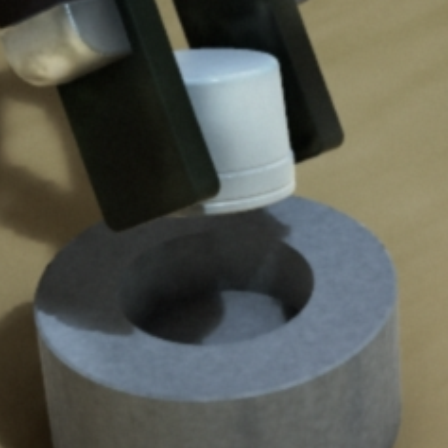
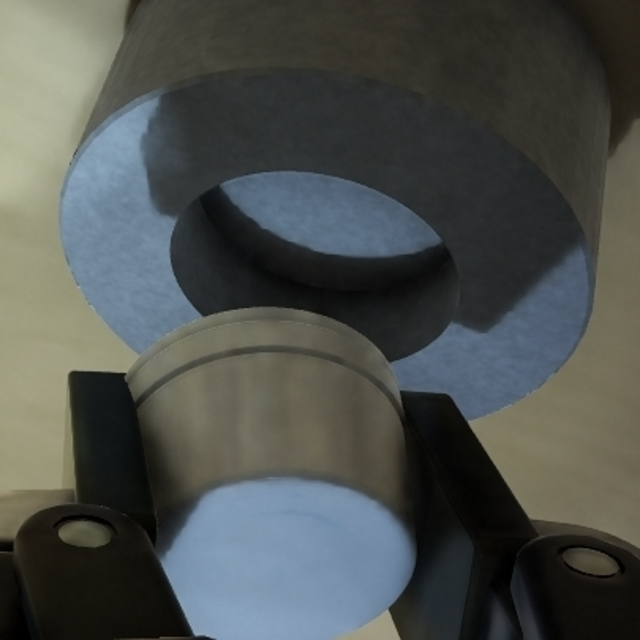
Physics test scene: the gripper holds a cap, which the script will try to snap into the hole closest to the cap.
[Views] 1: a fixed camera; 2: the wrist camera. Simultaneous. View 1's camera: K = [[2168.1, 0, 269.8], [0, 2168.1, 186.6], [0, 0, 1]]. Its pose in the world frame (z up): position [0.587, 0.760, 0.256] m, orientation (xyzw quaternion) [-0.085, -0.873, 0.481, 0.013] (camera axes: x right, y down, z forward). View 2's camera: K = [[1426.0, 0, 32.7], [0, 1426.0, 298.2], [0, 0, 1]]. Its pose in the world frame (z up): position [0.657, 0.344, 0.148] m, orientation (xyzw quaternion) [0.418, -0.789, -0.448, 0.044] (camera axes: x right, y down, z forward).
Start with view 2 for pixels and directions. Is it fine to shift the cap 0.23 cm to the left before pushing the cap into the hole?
No. That move goes the wrong way. Swing the cap's rear end 16° to the left and 11° away from the viewer, pivoting on its leading end. Move the cap 0.23 cm to the right. Then guide it straight in.
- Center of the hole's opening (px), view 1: (215, 285)
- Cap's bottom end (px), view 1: (202, 193)
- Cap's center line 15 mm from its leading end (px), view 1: (196, 109)
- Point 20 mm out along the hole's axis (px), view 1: (206, 193)
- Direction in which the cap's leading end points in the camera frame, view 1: [0.05, 0.97, 0.24]
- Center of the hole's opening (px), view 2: (310, 276)
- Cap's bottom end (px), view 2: (255, 410)
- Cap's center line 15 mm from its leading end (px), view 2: (267, 509)
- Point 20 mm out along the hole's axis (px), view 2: (277, 402)
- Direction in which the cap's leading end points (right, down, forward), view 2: [0.03, -0.66, 0.75]
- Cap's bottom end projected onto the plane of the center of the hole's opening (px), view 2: (291, 275)
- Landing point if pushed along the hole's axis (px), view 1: (210, 292)
